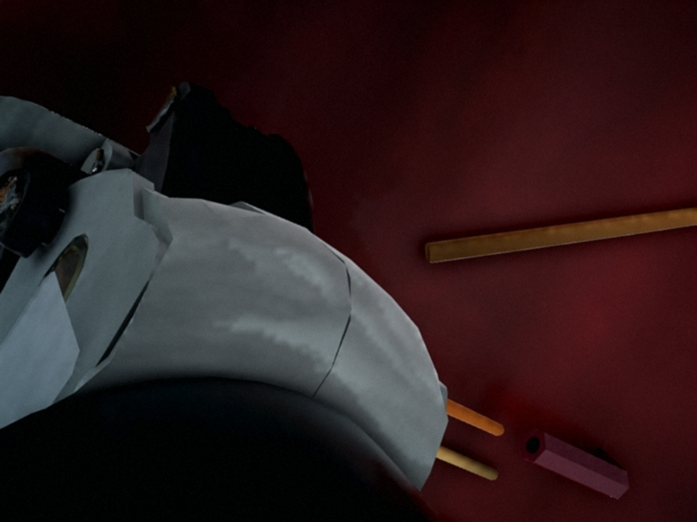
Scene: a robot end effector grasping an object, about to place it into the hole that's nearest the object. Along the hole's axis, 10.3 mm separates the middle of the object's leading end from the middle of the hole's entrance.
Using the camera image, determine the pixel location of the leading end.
(500, 430)

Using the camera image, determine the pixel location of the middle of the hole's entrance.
(532, 445)

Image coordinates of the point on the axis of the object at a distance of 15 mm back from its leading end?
(473, 418)

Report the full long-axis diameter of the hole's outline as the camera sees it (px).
18

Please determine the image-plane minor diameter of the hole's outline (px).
14

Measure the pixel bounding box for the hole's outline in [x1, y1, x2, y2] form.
[525, 436, 539, 453]

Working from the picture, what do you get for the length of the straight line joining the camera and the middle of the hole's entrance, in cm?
27.9 cm

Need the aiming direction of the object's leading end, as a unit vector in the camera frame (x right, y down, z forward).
[0.73, 0.41, 0.55]

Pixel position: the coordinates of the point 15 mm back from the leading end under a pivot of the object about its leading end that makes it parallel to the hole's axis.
(470, 417)

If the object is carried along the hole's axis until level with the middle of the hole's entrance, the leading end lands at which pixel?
(519, 439)

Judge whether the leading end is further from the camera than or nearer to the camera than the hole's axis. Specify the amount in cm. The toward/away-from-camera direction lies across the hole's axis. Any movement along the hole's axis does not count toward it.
0.66 cm further

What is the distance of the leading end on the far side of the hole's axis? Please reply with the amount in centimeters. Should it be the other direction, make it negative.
0.66

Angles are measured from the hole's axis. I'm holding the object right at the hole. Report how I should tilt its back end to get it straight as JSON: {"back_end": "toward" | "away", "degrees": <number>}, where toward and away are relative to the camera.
{"back_end": "away", "degrees": 5}

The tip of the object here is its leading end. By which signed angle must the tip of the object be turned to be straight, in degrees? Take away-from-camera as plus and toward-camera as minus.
-5°
